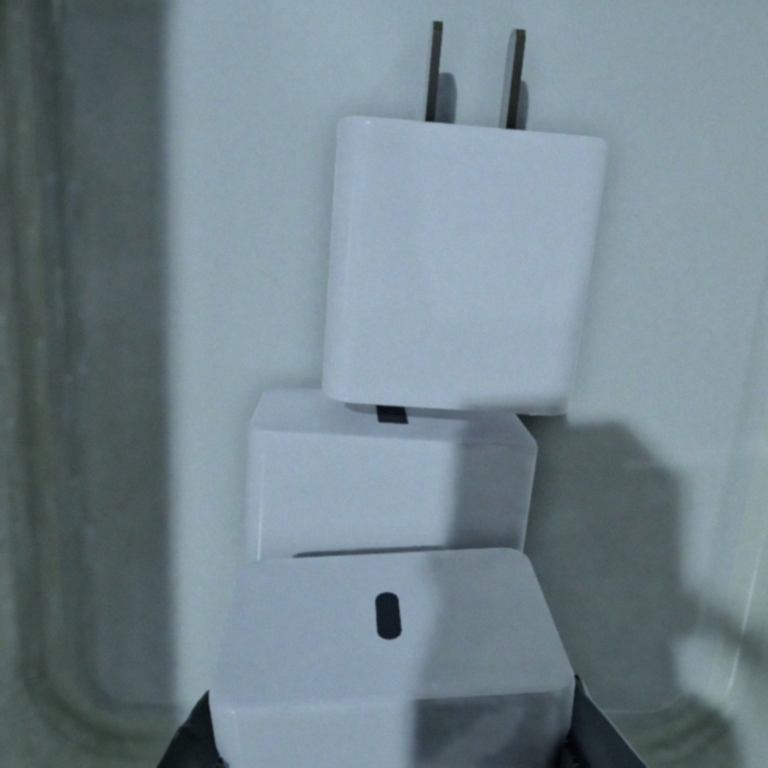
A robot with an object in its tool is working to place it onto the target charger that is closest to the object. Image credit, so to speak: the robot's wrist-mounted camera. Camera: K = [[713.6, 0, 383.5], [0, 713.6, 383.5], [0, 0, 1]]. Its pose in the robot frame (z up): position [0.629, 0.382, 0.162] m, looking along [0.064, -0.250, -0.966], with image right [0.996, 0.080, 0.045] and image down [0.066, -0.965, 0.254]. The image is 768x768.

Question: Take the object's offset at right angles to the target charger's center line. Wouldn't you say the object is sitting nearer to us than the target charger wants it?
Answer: No
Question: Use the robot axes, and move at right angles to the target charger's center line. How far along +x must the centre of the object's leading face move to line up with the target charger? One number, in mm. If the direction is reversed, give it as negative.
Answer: -0.5
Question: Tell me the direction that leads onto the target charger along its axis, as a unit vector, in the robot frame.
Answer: [0.00, 0.00, -1.00]
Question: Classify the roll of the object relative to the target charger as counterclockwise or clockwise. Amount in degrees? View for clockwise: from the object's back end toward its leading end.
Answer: Counterclockwise, 6 degrees
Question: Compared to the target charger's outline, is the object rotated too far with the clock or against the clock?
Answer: against
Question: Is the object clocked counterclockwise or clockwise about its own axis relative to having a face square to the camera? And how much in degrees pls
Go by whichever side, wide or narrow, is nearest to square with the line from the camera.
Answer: Clockwise, 2 degrees
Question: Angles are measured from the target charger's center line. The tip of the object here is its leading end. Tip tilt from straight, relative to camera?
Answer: 8° toward the camera.
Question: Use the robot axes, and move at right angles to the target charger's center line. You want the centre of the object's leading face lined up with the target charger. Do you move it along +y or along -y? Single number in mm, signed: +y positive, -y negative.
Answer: 3.8
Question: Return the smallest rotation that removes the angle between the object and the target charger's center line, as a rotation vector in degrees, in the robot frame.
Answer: [-7, -1, 0]
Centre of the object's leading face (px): (386, 668)
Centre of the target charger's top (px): (381, 597)
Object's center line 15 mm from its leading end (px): (392, 754)
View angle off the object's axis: 44 degrees
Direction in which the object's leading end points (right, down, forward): [-0.05, -0.38, 0.92]
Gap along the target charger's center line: 13.5 mm
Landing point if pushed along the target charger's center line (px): (382, 617)
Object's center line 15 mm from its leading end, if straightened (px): (392, 742)
